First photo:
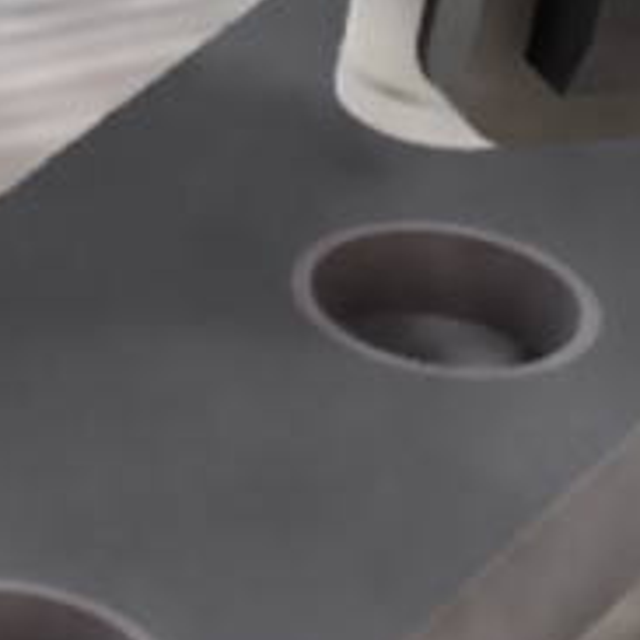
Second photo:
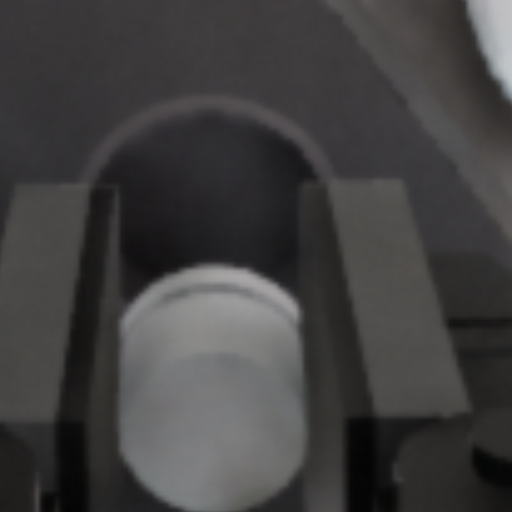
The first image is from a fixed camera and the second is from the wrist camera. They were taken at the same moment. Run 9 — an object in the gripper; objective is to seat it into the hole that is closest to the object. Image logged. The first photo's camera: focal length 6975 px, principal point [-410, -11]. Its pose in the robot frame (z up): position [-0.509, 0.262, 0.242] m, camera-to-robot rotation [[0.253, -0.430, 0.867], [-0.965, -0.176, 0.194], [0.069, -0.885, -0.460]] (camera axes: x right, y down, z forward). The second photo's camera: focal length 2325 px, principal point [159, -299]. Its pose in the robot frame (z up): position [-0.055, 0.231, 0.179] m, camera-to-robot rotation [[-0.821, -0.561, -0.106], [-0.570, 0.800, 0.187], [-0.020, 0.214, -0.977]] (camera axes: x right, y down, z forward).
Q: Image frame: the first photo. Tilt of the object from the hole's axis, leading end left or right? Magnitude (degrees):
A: 1° right
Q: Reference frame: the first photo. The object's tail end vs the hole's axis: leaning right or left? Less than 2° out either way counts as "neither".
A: neither
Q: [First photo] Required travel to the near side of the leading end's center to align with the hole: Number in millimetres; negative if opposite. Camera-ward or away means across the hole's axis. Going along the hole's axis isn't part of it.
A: -1.8
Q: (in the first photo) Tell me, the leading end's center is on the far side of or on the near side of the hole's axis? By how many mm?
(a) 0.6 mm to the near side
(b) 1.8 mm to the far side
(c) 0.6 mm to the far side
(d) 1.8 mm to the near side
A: d
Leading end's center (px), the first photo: [441, 96]
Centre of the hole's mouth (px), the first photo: [445, 298]
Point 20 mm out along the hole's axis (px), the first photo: [484, 34]
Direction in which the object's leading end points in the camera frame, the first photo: [-0.06, 0.89, 0.46]
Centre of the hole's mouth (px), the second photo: [207, 221]
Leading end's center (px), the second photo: [213, 357]
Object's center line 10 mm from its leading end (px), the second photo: [213, 432]
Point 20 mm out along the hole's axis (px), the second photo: [207, 349]
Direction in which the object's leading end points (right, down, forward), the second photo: [0.02, -0.22, 0.97]
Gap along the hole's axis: 15.9 mm
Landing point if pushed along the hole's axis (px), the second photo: [213, 255]
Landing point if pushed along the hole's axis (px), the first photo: [411, 306]
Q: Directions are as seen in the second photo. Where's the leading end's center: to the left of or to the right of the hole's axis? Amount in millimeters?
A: 0.4 mm right
